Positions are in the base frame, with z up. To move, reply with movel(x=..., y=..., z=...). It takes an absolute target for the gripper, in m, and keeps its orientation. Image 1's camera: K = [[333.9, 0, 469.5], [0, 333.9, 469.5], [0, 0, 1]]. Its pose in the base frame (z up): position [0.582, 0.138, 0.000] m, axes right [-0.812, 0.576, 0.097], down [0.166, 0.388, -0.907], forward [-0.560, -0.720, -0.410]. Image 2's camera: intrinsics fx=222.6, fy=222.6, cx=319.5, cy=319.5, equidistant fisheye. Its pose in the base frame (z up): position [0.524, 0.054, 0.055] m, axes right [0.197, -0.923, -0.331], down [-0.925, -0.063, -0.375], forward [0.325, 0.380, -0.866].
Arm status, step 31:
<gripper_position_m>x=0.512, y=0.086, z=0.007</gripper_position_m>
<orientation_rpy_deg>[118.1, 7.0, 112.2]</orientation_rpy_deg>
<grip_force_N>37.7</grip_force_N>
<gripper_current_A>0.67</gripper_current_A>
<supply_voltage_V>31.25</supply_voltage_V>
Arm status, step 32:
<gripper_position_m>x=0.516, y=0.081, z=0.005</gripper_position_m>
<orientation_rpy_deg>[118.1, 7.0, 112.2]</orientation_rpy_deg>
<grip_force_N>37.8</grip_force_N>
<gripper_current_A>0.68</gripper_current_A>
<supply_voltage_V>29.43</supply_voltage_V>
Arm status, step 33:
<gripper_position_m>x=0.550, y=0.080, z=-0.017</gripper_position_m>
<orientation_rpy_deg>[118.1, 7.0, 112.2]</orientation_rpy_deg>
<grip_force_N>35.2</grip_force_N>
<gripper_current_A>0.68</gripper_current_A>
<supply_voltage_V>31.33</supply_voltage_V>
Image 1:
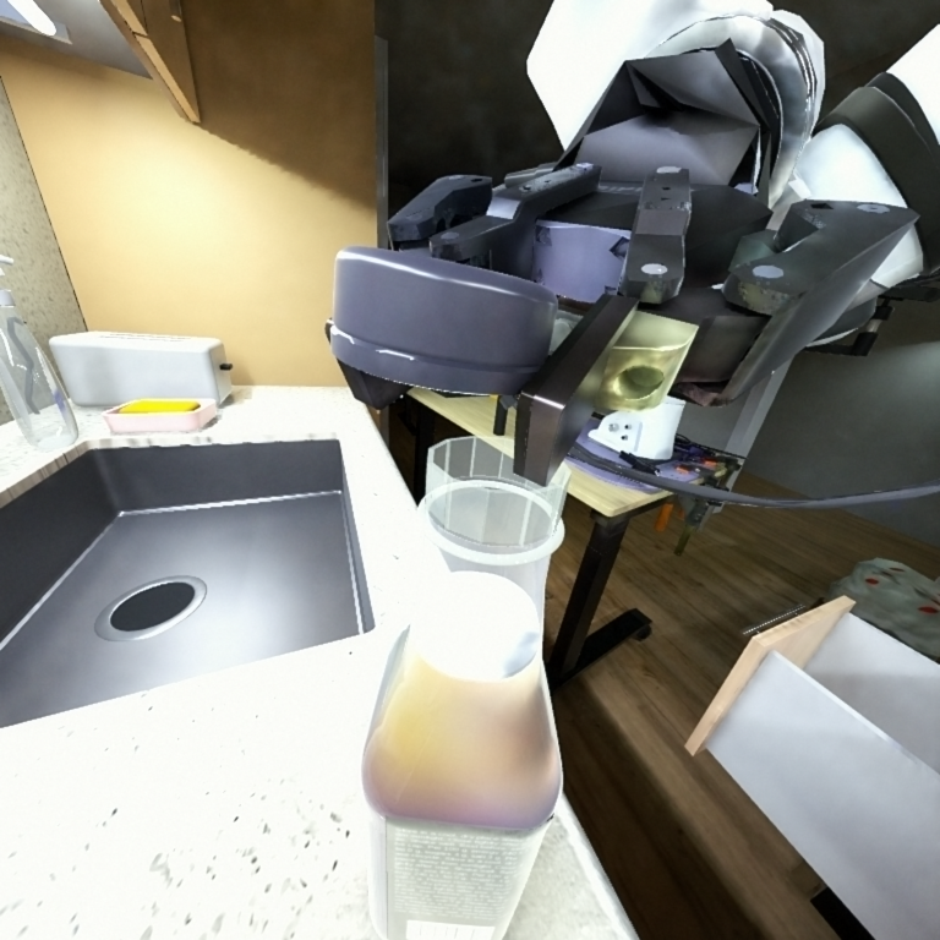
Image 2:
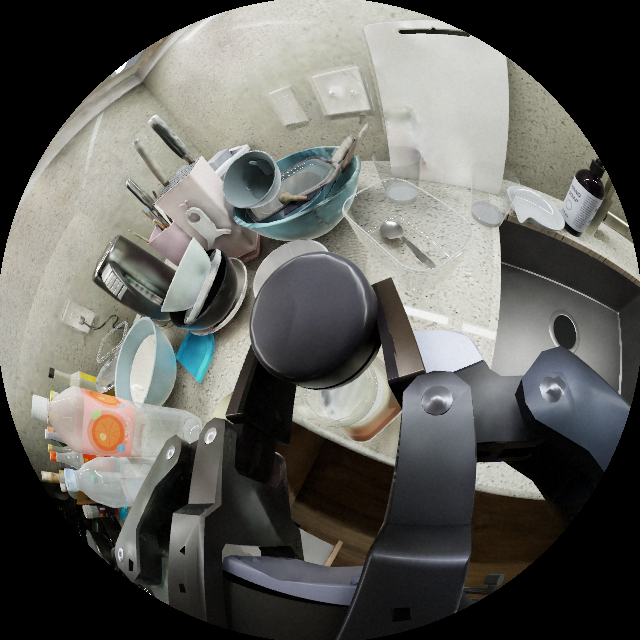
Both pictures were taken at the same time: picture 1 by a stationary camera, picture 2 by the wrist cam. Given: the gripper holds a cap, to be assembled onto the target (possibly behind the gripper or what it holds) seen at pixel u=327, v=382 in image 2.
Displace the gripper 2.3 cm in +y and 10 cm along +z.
movel(x=0.550, y=0.103, z=0.083)
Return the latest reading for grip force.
35.2 N
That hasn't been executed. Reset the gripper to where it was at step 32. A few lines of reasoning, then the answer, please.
Now at x=0.550, y=0.080, z=-0.017
Move by x=-0.034, y=0.001, z=0.022
x: 0.550 - 0.034 = 0.516
y: 0.080 + 0.001 = 0.081
z: -0.017 + 0.022 = 0.005
Answer: movel(x=0.516, y=0.081, z=0.005)
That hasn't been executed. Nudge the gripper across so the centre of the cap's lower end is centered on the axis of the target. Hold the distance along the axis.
movel(x=0.534, y=0.083, z=-0.017)
